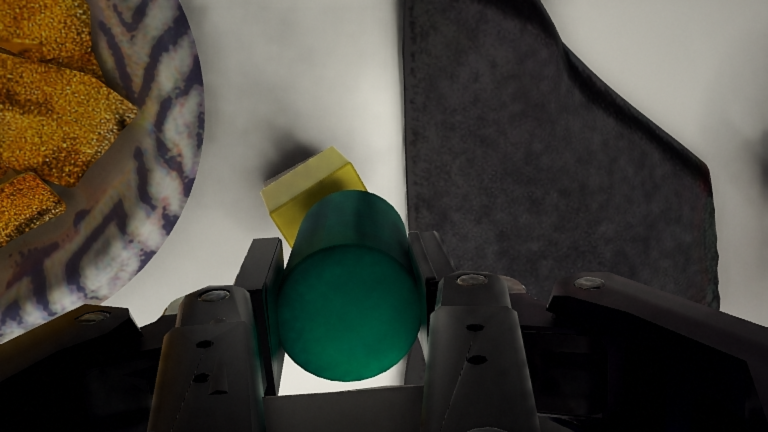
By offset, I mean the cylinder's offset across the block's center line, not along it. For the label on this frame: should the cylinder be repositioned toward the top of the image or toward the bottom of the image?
Bottom
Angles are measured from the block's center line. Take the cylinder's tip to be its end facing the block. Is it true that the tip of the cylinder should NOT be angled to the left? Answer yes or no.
no
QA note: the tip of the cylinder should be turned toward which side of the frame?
Left
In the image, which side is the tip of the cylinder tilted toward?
Right
